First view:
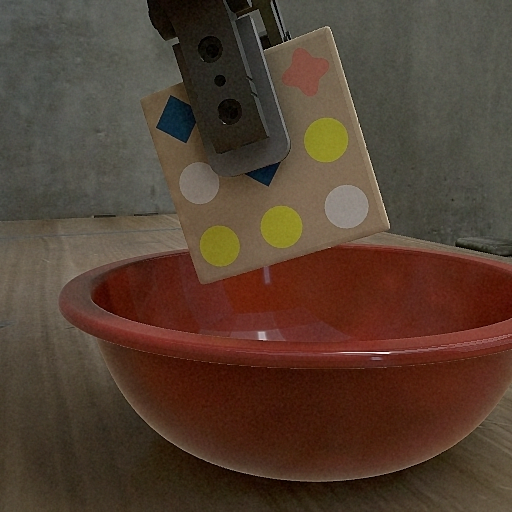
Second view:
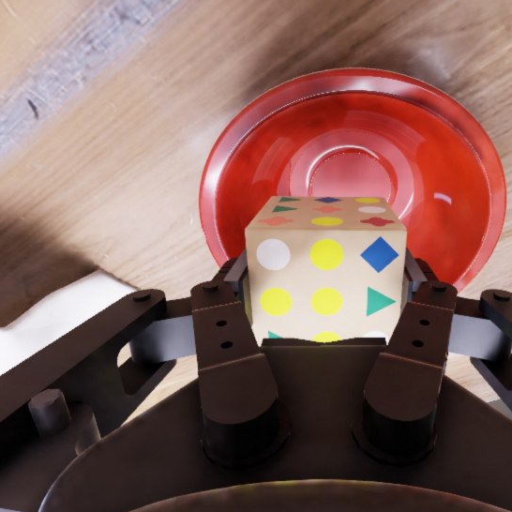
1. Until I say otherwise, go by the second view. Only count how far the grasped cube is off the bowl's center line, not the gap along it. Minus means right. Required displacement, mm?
-13.1 mm
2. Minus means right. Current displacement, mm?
13.1 mm
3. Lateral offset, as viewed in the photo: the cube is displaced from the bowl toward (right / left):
Left
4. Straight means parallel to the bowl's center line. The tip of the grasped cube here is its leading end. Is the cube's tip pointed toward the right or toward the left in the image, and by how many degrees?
Toward the left, 2°
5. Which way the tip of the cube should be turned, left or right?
It should be turned to the right.
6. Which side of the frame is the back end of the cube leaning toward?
Right
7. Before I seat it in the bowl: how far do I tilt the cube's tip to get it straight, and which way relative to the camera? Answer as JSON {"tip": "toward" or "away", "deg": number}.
{"tip": "toward", "deg": 18}
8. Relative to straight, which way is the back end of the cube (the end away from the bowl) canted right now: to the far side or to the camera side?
Camera side
